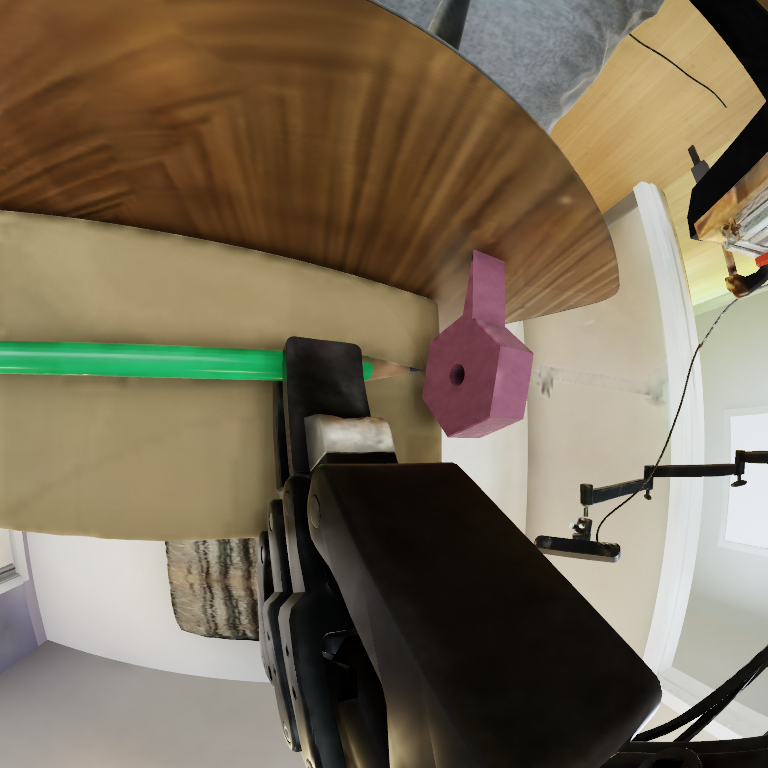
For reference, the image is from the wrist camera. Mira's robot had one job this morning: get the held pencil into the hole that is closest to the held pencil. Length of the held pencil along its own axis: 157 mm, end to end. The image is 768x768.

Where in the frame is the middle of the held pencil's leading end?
[422, 371]
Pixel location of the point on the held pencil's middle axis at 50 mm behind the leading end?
[276, 364]
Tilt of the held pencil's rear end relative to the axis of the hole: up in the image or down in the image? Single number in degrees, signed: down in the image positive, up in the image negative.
4
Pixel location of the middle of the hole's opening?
[456, 374]
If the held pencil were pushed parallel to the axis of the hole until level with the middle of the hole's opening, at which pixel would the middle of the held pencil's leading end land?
[457, 375]
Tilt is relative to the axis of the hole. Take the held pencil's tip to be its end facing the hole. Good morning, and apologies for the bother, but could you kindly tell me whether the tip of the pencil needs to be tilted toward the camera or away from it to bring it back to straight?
Toward
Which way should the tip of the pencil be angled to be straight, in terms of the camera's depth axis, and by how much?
Toward the camera, 2°
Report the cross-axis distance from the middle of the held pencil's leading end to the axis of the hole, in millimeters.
0.5 mm
